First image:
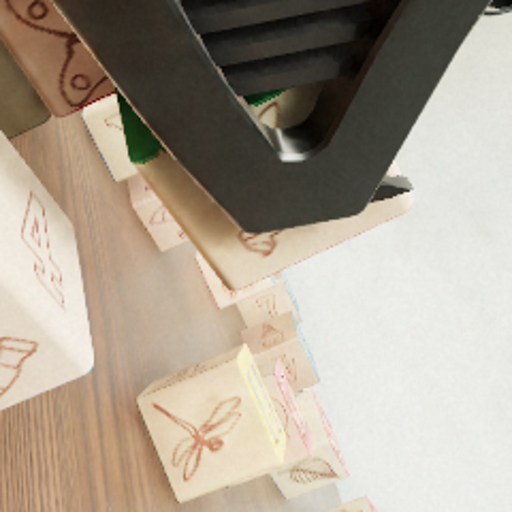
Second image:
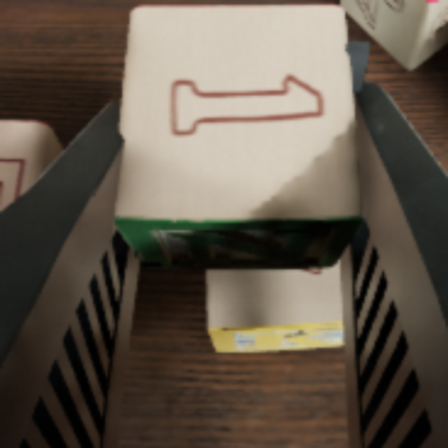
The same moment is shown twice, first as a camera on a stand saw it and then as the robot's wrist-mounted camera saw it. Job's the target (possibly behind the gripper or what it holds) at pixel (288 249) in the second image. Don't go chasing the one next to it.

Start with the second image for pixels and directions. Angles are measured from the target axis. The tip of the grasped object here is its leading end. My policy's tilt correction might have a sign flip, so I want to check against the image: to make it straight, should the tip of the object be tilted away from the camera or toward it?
The tip should be tilted toward the camera.

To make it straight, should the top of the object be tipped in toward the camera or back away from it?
It should be tipped 4.0 degrees back away from the camera.

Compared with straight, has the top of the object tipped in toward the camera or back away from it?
It has tipped 4.0 degrees in toward the camera.

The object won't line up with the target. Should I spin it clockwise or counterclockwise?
Spin it 1.9° counterclockwise.

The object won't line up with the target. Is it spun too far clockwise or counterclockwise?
It's spun 1.9° too far clockwise.

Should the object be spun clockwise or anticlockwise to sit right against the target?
anticlockwise

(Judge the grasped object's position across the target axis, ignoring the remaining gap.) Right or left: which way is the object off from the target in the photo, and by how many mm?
Left, 8.7 mm

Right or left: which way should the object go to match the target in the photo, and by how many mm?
Right, 8.7 mm

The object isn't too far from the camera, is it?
Yes, it is.
